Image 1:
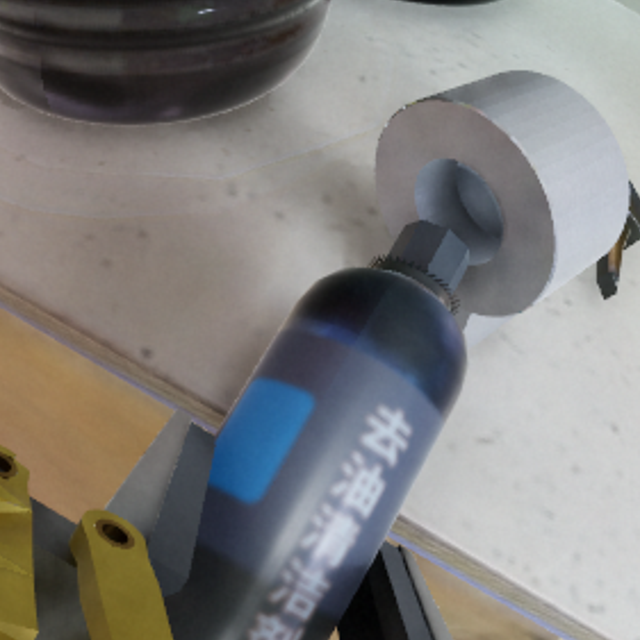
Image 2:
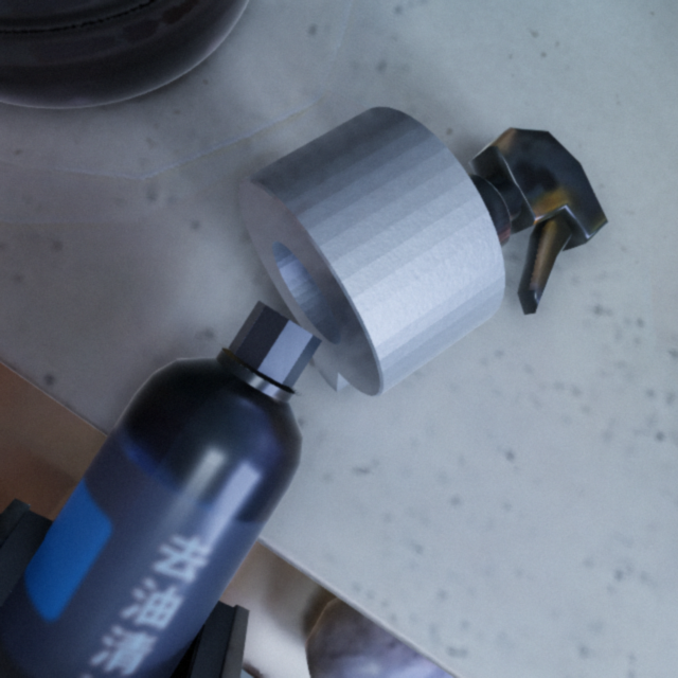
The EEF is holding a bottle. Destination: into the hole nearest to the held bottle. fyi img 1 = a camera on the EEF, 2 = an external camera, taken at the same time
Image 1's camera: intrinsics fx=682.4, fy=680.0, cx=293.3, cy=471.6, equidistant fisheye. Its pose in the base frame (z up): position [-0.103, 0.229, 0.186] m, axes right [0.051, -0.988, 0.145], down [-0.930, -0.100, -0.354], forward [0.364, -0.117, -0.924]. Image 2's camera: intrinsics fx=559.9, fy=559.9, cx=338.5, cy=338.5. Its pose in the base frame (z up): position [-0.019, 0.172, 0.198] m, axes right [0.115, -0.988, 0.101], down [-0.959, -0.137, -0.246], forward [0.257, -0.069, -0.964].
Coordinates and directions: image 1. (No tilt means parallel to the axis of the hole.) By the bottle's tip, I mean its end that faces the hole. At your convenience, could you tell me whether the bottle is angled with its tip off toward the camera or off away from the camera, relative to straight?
Toward
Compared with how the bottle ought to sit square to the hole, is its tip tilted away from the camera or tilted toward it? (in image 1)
Toward it
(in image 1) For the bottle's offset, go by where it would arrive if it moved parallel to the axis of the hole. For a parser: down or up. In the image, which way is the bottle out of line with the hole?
down
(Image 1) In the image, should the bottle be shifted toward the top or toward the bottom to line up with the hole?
Toward the top
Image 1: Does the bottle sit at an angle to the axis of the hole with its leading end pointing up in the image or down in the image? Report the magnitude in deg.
up, 26°
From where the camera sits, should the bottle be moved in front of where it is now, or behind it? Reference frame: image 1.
in front
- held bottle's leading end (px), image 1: x=437, y=244
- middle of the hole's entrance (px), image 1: x=457, y=212
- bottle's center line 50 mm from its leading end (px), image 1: x=354, y=390
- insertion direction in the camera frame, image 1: [0.77, -0.55, 0.33]
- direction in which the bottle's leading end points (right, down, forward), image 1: [0.49, -0.86, 0.14]
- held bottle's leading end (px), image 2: x=290, y=320
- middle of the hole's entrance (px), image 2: x=305, y=294
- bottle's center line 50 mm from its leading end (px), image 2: x=193, y=472
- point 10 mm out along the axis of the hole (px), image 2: x=274, y=314
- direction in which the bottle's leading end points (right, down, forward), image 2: [0.54, -0.84, 0.02]
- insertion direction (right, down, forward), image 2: [0.81, -0.54, 0.22]
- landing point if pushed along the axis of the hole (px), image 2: x=307, y=309
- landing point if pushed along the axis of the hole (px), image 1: x=450, y=237
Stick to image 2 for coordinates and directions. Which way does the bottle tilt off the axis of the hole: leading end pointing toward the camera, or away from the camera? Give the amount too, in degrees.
toward, 10°
